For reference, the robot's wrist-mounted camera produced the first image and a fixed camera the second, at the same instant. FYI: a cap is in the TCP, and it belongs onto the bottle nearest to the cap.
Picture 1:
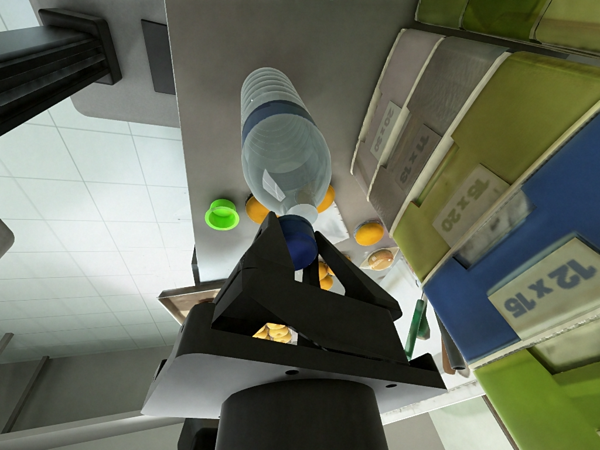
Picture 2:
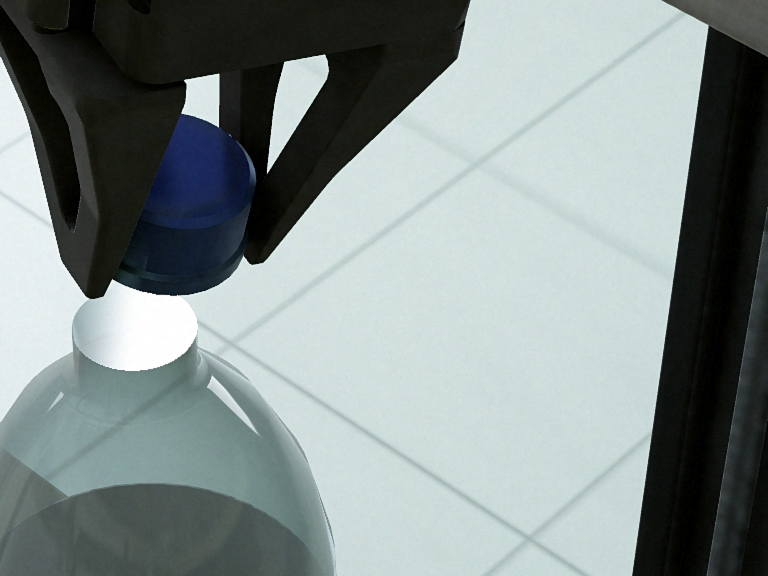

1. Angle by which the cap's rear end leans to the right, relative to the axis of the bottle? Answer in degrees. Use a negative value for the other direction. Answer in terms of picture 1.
-0.5
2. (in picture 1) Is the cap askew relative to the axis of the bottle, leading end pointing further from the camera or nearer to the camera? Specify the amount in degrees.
10.7° further
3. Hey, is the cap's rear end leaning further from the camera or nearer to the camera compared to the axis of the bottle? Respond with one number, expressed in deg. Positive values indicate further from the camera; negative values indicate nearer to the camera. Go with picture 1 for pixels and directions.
-10.7
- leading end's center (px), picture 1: (289, 235)
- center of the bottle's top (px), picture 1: (301, 217)
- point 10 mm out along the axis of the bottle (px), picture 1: (304, 226)
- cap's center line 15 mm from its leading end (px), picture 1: (291, 249)
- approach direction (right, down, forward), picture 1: [-0.18, -0.70, 0.69]
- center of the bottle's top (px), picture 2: (134, 326)
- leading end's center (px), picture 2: (160, 232)
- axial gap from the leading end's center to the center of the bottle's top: 17 mm
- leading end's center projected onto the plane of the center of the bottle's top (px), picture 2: (162, 291)
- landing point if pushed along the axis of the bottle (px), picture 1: (286, 219)
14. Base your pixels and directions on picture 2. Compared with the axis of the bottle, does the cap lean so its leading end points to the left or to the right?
left
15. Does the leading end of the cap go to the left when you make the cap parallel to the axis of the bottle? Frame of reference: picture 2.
no
